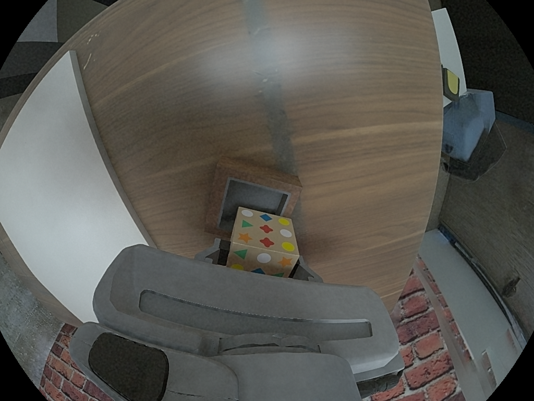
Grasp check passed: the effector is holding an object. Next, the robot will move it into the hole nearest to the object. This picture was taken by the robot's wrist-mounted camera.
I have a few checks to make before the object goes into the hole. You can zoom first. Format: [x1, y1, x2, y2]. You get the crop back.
[160, 140, 310, 290]
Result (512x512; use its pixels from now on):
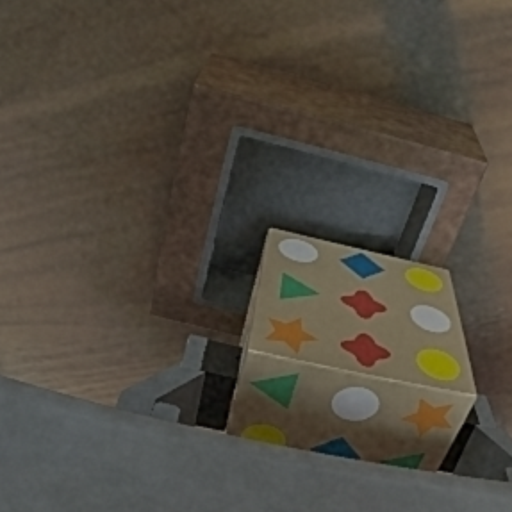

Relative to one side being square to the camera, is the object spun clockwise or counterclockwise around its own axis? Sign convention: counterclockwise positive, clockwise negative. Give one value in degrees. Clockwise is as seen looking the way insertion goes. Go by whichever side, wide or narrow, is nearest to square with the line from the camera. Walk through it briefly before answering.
Across its leading end, its midline runs from (250, 300) to (420, 338)
Square to the camera, that would run from (248, 318) to (424, 321)
So it's rolled about 15° clockwise
Final answer: -15

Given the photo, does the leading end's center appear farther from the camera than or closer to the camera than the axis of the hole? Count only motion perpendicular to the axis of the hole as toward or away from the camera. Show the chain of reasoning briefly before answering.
Leading end at (336, 320), hole at (313, 246)
Gap along the axis ≈ 1.8 mm
Pushed straight in, it lands at (336, 316)
Its miss has a component of 69.8 px farther from the camera
Scale that way ≈ 2.74 px/mm
Offset = 69.8 / 2.74 = 25.5 mm
Final answer: farther

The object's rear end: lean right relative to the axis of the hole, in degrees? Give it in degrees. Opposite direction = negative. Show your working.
Leading end at (336, 320)
50 mm back along its center line: (335, 441)
If it were straight, that would be at (337, 444)
The difference has a component of 2.3 px left
At about 4.01 px/mm, that's 2.3 / 4.01 = 0.6 mm
Its rear end leans asin(0.6 / 50) = 1° that way, so its leading end points right
Final answer: -1
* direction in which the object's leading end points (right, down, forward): [-0.03, -0.47, 0.88]
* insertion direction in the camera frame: [-0.04, -0.49, 0.87]
